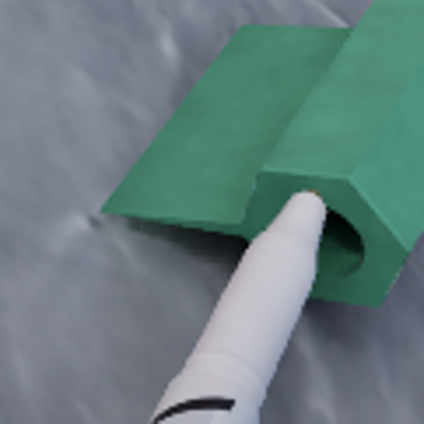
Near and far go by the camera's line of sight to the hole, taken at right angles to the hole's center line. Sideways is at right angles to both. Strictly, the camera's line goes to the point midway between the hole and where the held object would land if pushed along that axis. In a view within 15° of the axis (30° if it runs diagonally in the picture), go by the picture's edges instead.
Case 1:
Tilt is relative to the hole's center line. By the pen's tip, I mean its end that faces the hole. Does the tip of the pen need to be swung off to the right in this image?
Yes.
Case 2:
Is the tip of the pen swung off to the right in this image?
No.
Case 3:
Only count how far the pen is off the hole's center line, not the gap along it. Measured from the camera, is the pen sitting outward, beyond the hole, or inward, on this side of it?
Inward
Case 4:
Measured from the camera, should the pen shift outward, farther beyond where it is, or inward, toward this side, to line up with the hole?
Outward
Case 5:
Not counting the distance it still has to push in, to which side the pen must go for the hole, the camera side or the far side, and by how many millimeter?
To the far side, 7.0 mm.
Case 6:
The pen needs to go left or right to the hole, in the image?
Right
